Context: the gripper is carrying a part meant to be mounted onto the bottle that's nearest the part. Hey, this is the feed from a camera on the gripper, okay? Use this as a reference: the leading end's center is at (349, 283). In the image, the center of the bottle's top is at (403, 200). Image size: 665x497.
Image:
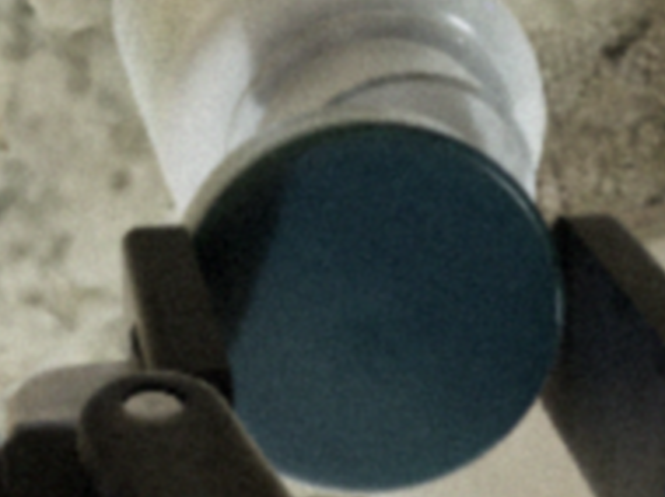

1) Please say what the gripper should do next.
Swing the part's tail end 5 degrees right and 9 degrees toward the bottom of the picture, pivoting on its leading end. Move the part 9.5 mm right and 4.2 mm toward the top of the picture. Then push it straight on.
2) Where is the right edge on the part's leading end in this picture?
(533, 283)
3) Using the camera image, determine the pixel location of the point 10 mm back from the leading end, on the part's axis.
(365, 308)
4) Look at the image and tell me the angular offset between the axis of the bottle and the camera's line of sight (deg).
26
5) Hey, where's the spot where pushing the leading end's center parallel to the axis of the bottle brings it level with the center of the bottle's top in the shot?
(321, 234)
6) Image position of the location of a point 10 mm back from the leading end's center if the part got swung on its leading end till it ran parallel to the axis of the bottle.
(372, 322)
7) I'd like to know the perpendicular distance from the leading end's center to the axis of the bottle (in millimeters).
10.4
